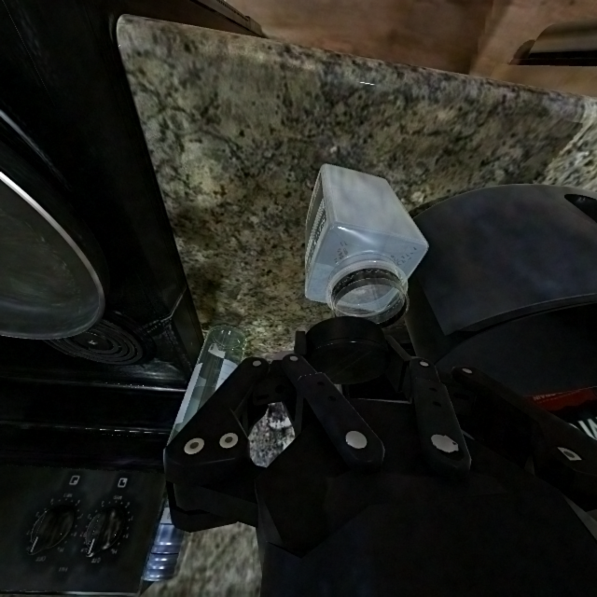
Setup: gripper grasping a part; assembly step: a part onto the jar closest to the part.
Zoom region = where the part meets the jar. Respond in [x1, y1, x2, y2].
[250, 210, 490, 450]
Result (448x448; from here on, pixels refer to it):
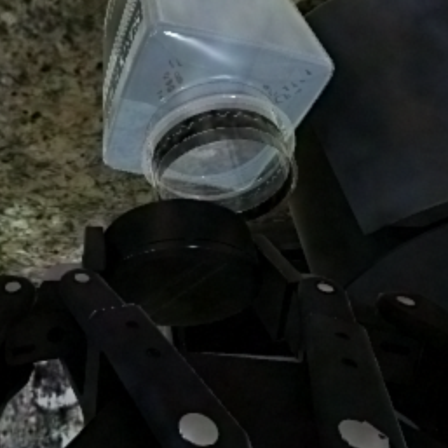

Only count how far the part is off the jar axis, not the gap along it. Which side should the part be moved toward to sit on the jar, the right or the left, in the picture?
right

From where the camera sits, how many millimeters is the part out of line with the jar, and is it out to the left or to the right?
20.7 mm, to the left

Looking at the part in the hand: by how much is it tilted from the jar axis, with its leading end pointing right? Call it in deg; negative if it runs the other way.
0

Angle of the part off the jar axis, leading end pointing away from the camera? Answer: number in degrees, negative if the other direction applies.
0

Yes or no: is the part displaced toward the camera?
No

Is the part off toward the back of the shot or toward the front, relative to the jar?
Toward the back

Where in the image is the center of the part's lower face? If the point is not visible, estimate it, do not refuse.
[174, 245]

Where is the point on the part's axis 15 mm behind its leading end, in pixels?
[178, 281]

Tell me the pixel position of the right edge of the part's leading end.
[250, 235]

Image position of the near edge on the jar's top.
[218, 137]

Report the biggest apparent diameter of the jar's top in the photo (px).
146 px

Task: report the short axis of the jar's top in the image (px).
91 px

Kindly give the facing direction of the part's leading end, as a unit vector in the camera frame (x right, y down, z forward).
[0.03, -0.71, 0.70]

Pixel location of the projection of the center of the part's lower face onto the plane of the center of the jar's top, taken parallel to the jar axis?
[171, 226]

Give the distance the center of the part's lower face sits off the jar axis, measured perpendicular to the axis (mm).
27.2 mm
